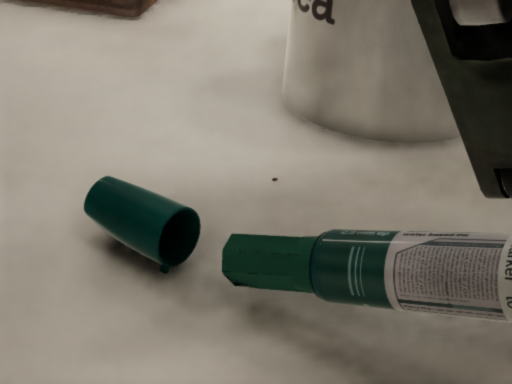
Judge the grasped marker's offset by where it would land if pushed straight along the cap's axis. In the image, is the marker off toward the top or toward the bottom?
Top

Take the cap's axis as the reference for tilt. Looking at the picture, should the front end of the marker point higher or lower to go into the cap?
higher

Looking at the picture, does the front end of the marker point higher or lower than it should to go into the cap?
lower

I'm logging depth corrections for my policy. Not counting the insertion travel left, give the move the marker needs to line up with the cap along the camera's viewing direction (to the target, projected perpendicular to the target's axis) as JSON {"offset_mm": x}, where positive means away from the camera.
{"offset_mm": -2}

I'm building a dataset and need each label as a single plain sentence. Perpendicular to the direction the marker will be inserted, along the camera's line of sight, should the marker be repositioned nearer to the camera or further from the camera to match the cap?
It should be repositioned nearer to the camera.

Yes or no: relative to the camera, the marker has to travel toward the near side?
Yes
